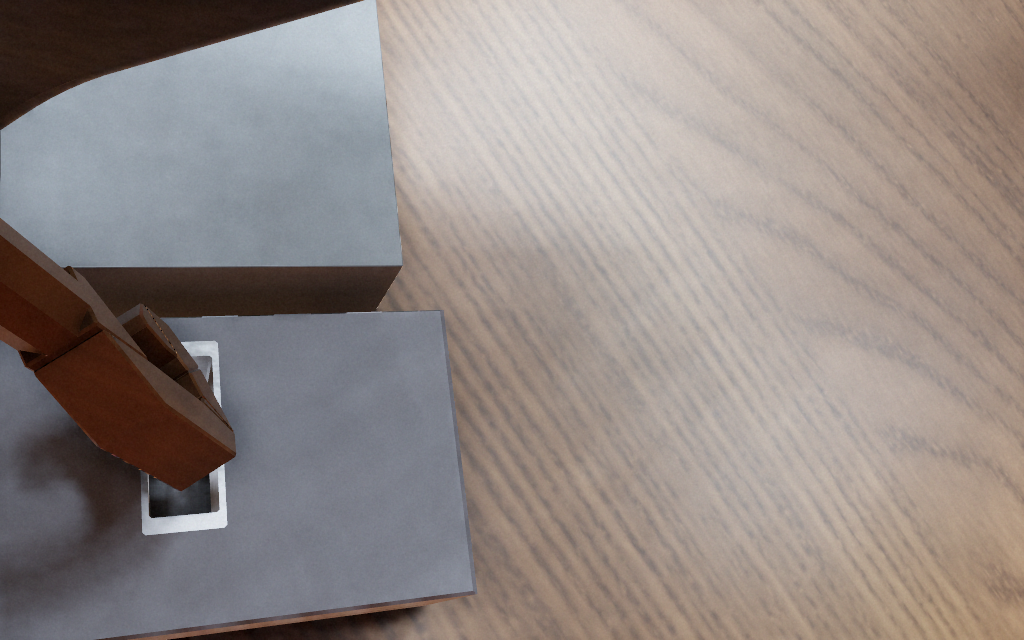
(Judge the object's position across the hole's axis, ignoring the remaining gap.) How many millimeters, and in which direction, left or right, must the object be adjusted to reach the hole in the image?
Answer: 0.9 mm, left
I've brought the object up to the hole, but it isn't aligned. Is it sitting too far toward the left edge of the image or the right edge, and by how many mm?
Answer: The right edge, 0.9 mm
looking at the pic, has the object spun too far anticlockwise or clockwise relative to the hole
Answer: anticlockwise
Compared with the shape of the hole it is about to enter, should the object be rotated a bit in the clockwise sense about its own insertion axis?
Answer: Yes
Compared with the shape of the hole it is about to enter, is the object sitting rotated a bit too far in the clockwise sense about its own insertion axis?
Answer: No
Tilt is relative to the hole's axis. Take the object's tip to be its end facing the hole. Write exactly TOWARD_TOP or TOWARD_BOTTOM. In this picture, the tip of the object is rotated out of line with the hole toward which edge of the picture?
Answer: TOWARD_BOTTOM
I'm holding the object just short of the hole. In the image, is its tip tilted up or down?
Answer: Down
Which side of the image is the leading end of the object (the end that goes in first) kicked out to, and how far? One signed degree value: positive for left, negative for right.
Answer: -26°
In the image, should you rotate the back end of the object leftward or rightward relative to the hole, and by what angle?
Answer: Rightward, 26°
